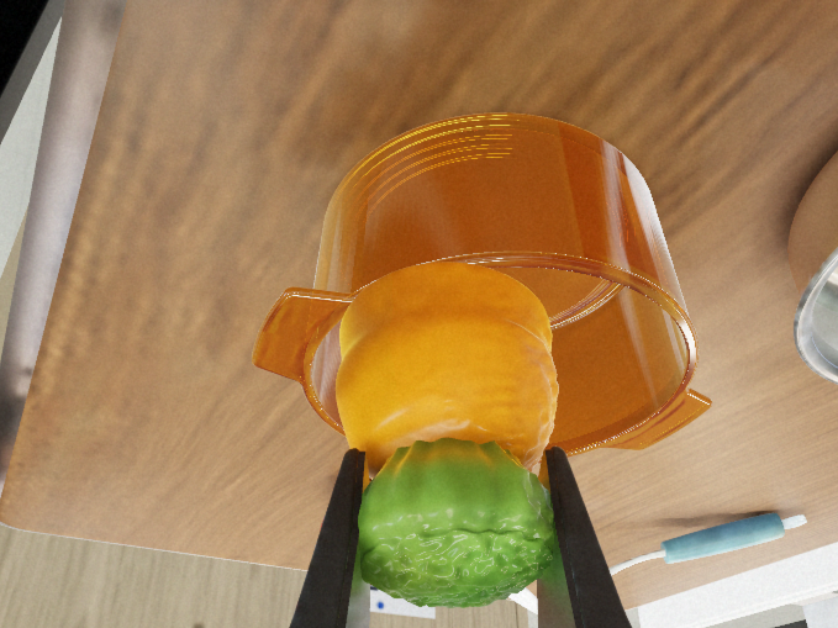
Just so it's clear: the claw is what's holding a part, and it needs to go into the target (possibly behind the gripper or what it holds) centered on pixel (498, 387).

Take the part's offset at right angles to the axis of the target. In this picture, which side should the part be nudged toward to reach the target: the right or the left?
It should be nudged toward the right.

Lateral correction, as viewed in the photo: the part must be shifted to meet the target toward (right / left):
Right

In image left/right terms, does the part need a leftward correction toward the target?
No

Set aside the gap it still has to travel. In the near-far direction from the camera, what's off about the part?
It's too near the camera.

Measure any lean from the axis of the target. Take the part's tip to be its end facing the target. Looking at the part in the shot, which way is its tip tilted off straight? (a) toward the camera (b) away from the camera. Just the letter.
b

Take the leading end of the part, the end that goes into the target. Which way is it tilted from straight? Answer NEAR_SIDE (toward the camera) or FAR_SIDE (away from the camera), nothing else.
FAR_SIDE
